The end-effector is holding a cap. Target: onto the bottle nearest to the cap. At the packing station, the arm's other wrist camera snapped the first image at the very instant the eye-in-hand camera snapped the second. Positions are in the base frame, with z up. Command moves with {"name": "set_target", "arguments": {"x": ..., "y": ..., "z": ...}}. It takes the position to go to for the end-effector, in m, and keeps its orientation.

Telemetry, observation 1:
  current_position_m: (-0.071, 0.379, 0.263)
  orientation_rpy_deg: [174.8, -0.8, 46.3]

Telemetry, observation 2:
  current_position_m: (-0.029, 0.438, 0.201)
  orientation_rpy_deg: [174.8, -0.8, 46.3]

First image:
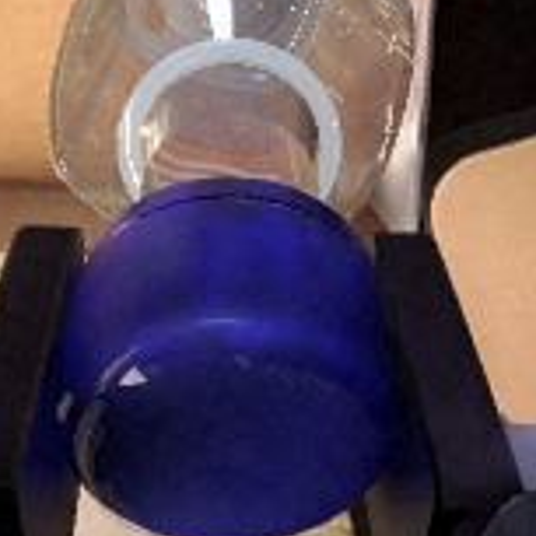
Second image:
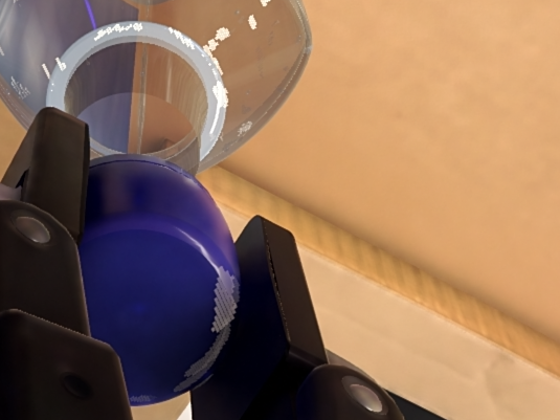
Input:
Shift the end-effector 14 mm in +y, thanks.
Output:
{"name": "set_target", "arguments": {"x": -0.029, "y": 0.452, "z": 0.201}}
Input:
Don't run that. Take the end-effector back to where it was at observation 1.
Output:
{"name": "set_target", "arguments": {"x": -0.071, "y": 0.379, "z": 0.263}}
